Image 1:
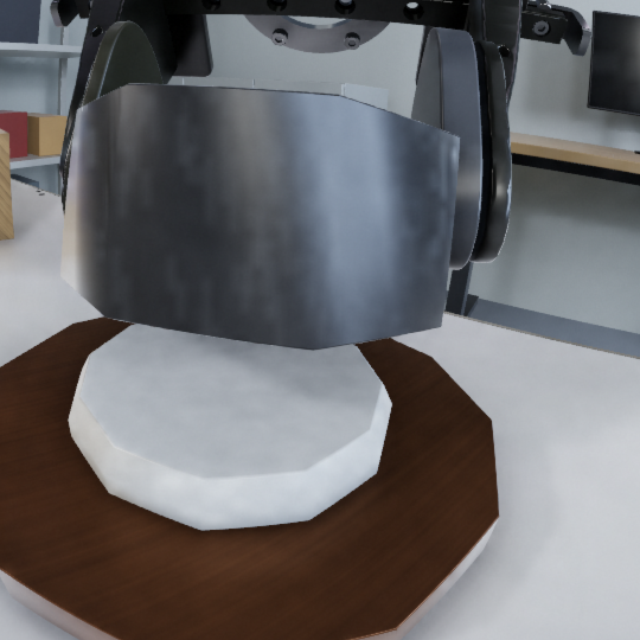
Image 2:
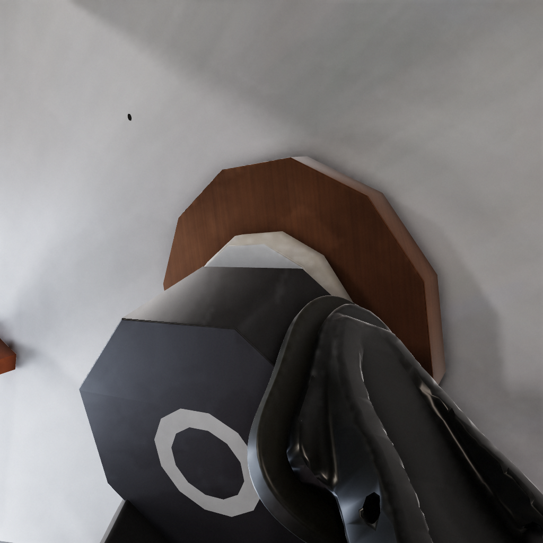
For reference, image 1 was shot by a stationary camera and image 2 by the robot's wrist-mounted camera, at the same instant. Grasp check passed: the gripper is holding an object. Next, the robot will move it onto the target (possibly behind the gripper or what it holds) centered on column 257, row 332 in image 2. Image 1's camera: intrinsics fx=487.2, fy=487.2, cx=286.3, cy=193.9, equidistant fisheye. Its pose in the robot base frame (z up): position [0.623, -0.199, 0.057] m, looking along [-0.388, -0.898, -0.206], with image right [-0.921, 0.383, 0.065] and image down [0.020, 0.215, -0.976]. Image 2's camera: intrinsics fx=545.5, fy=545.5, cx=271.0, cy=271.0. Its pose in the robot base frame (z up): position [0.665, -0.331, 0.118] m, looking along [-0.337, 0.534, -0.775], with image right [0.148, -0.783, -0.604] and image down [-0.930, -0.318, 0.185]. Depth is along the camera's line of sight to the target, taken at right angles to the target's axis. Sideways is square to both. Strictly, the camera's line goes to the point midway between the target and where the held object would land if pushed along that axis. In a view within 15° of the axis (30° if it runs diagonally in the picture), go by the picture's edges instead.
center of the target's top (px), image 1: [230, 373]
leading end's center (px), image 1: [251, 294]
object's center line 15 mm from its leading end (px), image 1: [260, 206]
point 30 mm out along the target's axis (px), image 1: [237, 177]
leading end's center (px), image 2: [271, 386]
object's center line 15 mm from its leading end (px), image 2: [239, 424]
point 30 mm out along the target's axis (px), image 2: [167, 370]
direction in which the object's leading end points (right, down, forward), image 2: [0.45, -0.36, 0.82]
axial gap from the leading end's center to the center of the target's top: 7.6 mm
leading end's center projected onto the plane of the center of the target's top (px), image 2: [290, 375]
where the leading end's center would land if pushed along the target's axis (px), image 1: [250, 332]

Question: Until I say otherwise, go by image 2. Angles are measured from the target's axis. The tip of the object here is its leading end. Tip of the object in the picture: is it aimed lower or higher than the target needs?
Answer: higher

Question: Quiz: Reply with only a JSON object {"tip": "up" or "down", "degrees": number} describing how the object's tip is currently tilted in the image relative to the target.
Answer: {"tip": "up", "degrees": 13.3}

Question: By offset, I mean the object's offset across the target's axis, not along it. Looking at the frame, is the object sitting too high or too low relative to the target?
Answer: Too low

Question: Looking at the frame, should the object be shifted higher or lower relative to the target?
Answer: Higher

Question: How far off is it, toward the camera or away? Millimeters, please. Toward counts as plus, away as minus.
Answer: +3.5 mm

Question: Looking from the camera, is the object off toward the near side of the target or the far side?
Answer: Near side

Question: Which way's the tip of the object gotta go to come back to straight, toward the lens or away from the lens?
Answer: Toward

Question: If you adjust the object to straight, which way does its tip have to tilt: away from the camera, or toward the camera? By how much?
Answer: Toward the camera, 3.5 degrees
